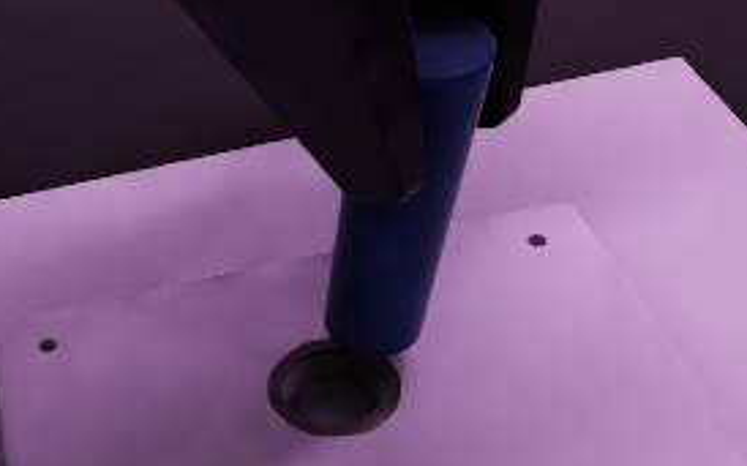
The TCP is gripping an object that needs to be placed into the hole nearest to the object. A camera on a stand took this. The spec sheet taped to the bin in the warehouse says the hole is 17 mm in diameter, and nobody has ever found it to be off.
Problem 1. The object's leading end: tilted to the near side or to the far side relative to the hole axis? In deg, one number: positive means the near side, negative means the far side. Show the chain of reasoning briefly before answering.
If it were straight, the object would be seen about 47° from end-on
It's seen about 44° from end-on
Its tail end leans 47 - 44 = 3° to the near side, so its leading end points to the far side
=> -3
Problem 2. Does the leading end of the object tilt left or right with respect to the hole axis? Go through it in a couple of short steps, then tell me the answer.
Leading end at (372, 322)
30 mm back along its center line: (403, 171)
If it were straight, that would be at (387, 163)
The difference has a component of 16.8 px right
At about 7.34 px/mm, that's 16.8 / 7.34 = 2.3 mm
Its tail end leans asin(2.3 / 30) = 4° that way, so its leading end points left
=> left
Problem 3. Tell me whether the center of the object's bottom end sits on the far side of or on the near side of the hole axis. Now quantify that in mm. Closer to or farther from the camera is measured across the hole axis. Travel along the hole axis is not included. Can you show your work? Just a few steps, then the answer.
Leading end at (372, 322), hole at (333, 385)
Gap along the axis ≈ 6.6 mm
Pushed straight in, it lands at (369, 350)
Its miss has a component of 36.5 px to the far side
Scale that way ≈ 4.35 px/mm
Offset = 36.5 / 4.35 = 8.4 mm
=> 8.4 mm to the far side
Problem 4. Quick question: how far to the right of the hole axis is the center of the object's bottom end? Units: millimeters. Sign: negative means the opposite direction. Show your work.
Leading end at (372, 322), hole at (333, 385)
Gap along the axis ≈ 6.6 mm
Pushed straight in, it lands at (369, 350)
Its miss has a component of 33.8 px right
Scale that way ≈ 6.05 px/mm
Offset = 33.8 / 6.05 = 5.6 mm
=> 5.6
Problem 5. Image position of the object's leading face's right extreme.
(422, 326)
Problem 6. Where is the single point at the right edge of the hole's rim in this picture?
(386, 388)
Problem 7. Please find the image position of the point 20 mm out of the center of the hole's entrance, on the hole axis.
(338, 293)
